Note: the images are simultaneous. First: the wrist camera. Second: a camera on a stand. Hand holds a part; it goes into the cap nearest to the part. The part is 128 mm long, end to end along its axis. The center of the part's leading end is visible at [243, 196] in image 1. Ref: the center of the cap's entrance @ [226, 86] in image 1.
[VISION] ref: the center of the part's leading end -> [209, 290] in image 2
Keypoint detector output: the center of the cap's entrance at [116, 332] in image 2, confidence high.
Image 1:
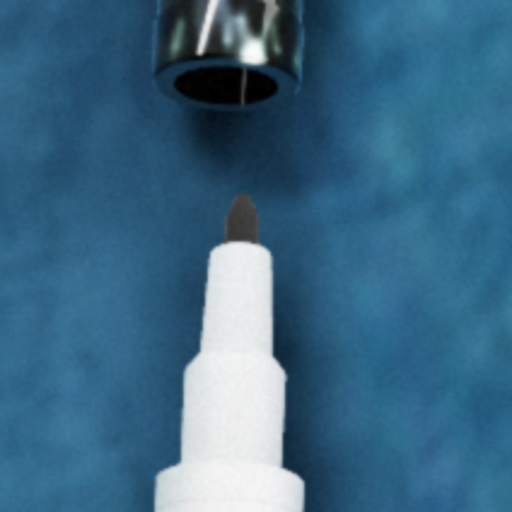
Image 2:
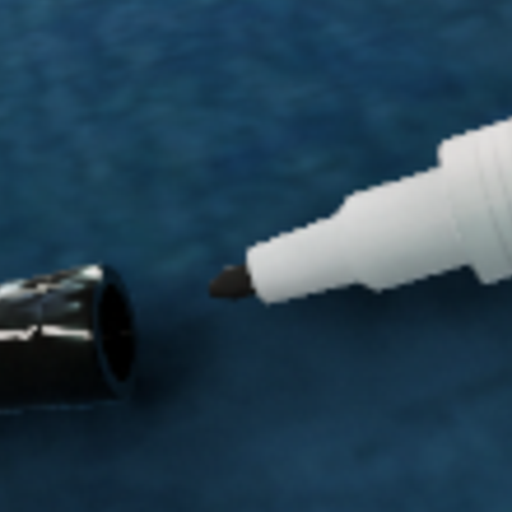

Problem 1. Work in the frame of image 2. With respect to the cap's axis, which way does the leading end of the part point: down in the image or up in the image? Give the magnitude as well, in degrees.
down, 8°

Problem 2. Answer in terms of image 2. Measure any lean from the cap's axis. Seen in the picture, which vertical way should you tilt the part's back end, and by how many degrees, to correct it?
Down, 8°

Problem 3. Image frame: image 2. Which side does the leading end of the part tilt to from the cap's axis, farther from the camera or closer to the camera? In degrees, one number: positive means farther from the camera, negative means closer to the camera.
8

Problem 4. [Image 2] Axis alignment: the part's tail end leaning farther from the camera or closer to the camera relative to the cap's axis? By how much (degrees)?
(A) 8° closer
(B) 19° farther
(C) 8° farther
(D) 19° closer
A

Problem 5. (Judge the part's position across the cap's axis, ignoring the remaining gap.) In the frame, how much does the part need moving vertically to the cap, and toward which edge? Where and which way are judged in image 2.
3.3 mm, toward the bottom edge

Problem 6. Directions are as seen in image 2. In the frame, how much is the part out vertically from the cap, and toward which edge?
3.3 mm, toward the top edge
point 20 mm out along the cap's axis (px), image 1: [217, 280]
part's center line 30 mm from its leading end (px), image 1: [231, 468]
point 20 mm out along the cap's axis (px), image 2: [282, 308]
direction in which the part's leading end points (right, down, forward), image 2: [-0.93, 0.28, 0.22]
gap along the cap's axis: 11.7 mm
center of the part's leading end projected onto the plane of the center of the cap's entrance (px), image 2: [113, 305]
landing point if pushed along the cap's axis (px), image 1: [249, 80]

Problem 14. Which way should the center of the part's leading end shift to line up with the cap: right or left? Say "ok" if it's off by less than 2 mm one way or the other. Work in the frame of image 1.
left

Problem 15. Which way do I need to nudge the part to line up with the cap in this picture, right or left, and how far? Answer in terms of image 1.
Left, 2.5 mm
